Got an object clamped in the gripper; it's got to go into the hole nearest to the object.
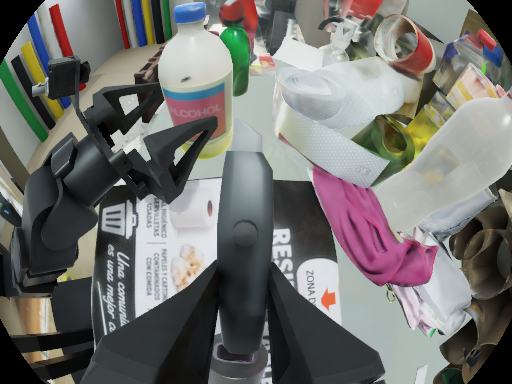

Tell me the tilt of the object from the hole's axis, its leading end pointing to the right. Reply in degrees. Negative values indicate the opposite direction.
5
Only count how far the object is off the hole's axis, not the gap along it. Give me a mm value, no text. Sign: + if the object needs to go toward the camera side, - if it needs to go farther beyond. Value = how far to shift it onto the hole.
-2.0
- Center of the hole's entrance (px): (235, 352)
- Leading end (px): (241, 349)
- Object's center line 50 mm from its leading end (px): (243, 293)
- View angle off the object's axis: 39°
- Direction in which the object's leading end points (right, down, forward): [-0.05, 0.99, 0.09]
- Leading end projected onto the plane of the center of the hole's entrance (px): (240, 355)
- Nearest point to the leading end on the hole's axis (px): (236, 346)
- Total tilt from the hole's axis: 5°
